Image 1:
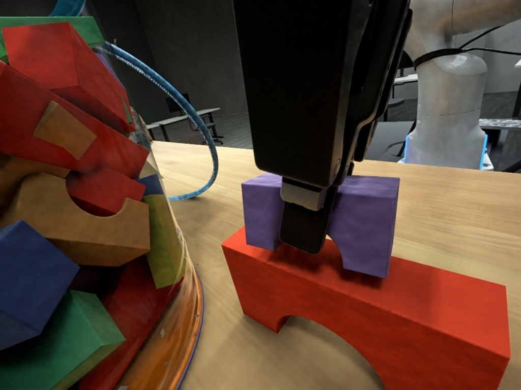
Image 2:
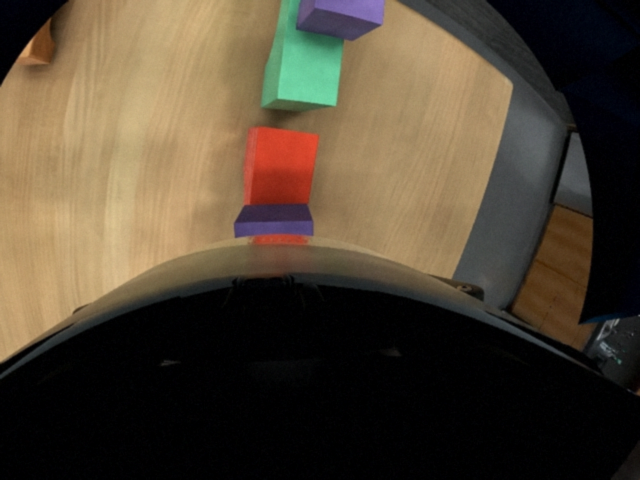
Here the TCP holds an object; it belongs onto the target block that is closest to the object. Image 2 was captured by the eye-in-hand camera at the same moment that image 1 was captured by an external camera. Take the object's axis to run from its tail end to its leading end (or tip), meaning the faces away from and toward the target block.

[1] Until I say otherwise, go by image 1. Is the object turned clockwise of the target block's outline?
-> No.
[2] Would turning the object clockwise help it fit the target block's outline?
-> Yes.
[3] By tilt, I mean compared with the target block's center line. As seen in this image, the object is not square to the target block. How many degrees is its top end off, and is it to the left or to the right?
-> 6 degrees, to the right
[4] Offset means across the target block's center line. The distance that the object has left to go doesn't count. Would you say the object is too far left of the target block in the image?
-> Yes
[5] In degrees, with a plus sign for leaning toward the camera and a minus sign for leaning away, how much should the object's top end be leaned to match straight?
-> +10°
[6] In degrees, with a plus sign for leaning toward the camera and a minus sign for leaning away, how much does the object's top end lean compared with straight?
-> -10°
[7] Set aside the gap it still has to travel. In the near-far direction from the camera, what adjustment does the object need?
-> Move it nearer the camera.
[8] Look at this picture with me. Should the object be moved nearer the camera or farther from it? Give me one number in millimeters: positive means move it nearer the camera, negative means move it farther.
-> +1.8 mm
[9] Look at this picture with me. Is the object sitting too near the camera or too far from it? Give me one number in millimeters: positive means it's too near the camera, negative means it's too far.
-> -1.8 mm
